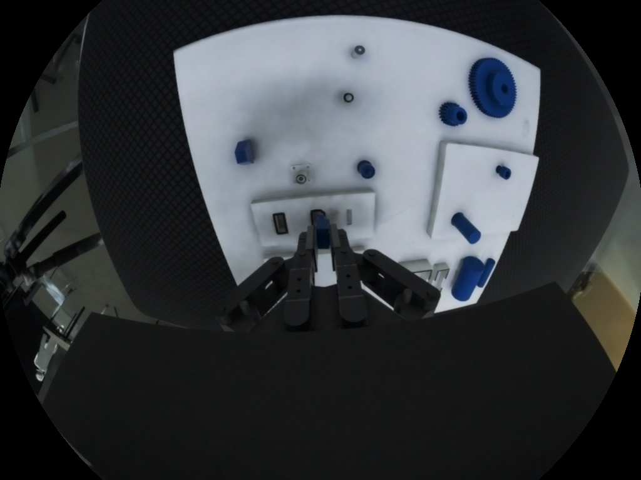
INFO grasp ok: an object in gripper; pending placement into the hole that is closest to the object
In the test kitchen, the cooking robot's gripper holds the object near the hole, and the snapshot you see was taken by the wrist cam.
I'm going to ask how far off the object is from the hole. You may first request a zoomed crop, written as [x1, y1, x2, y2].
[260, 190, 360, 290]
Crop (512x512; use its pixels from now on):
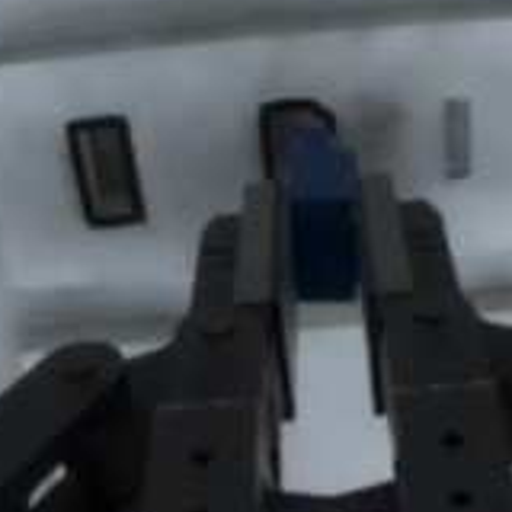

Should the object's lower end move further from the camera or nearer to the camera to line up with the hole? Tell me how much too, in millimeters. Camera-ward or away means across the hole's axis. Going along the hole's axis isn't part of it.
0 mm

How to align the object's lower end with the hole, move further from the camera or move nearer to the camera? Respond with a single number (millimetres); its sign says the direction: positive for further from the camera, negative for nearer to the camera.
0

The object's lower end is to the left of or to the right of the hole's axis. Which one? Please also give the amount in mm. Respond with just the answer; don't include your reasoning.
Right, 3 mm

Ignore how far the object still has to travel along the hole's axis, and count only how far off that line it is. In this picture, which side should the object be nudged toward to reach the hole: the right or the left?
It should be nudged toward the left.

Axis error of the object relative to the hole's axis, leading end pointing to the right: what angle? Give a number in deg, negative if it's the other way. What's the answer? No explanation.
1

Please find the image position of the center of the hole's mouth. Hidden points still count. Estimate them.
(301, 154)

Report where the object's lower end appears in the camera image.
(318, 172)

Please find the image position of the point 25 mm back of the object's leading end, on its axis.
(324, 252)

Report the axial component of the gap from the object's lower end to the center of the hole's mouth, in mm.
6 mm

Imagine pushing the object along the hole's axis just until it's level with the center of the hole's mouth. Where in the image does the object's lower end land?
(317, 155)

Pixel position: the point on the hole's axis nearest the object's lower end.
(302, 171)

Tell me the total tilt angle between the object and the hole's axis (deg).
1°
